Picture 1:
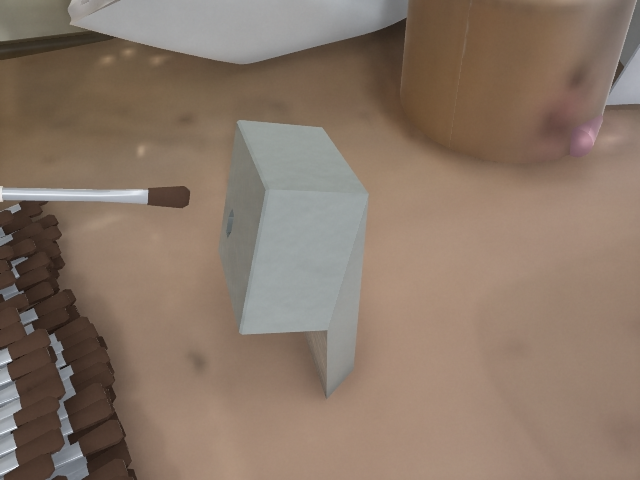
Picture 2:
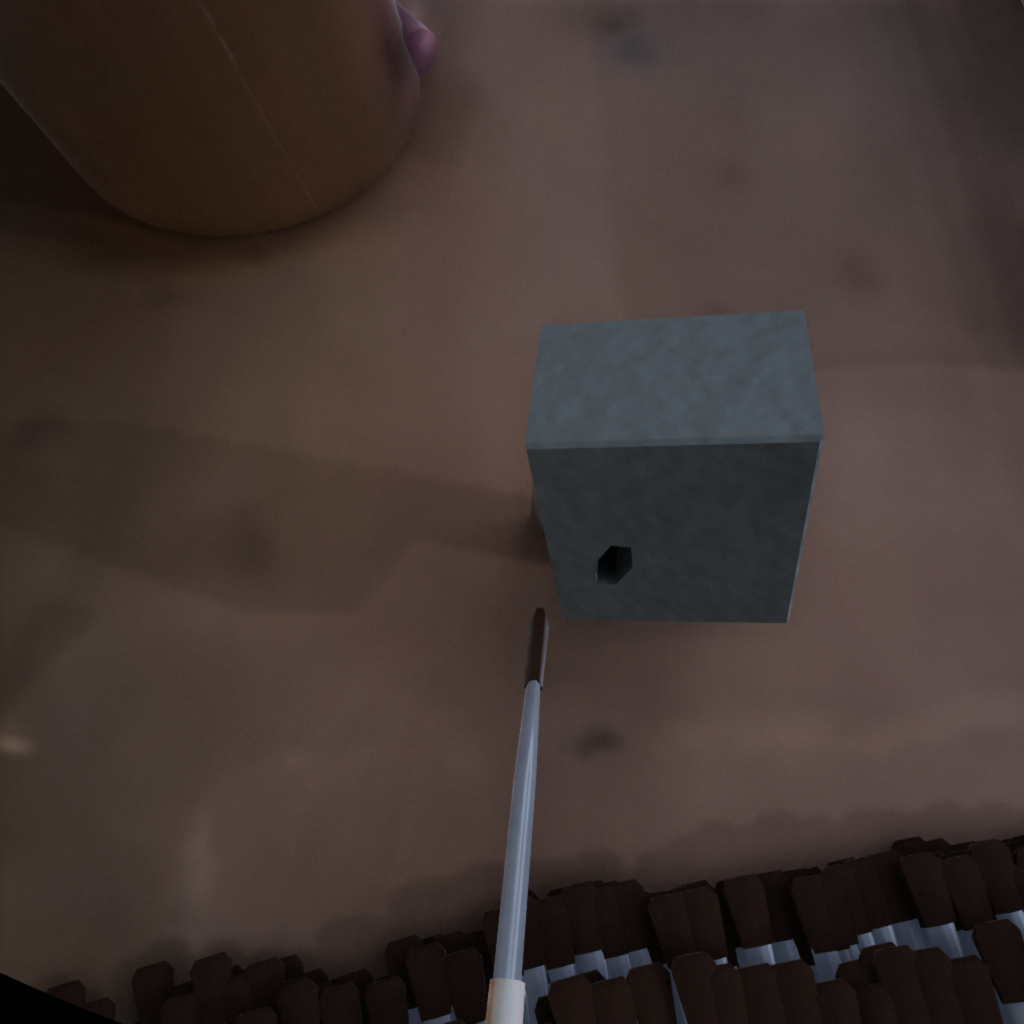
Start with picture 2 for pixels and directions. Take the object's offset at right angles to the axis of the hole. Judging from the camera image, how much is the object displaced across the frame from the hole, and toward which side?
9.1 mm toward the left
